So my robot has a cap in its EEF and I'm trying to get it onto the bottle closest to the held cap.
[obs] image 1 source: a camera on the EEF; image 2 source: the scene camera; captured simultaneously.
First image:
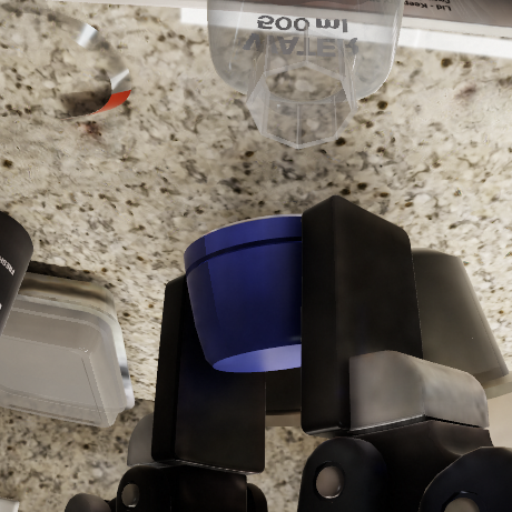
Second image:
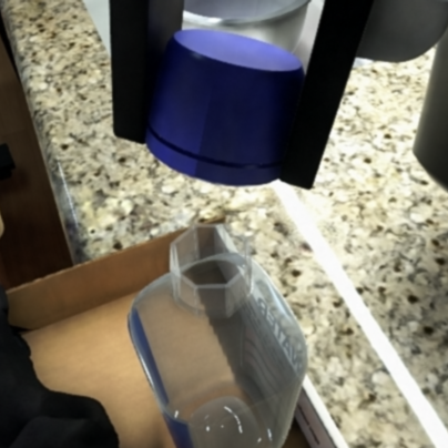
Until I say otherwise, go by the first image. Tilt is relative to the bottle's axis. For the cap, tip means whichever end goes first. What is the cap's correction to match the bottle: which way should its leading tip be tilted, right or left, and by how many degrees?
Right, 10.7 degrees
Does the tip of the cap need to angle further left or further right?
Further right
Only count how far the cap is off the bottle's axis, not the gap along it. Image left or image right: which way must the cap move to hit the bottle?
Image right
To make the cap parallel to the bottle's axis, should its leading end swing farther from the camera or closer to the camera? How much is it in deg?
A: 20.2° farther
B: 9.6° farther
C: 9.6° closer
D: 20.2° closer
A
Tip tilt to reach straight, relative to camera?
20.2° away from the camera.
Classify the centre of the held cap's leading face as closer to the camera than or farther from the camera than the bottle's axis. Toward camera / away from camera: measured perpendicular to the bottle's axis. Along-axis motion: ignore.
Farther
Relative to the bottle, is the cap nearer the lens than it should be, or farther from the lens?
Farther
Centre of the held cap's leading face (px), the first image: x=268, y=245
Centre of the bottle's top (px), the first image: x=302, y=107
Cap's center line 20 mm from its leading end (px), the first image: x=283, y=350
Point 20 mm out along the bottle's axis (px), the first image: x=301, y=165
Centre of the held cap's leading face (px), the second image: x=216, y=155
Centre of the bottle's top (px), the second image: x=210, y=254
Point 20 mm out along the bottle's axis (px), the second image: x=207, y=207
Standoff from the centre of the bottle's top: 41.5 mm
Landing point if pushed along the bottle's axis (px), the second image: x=221, y=267
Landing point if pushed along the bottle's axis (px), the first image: x=277, y=109
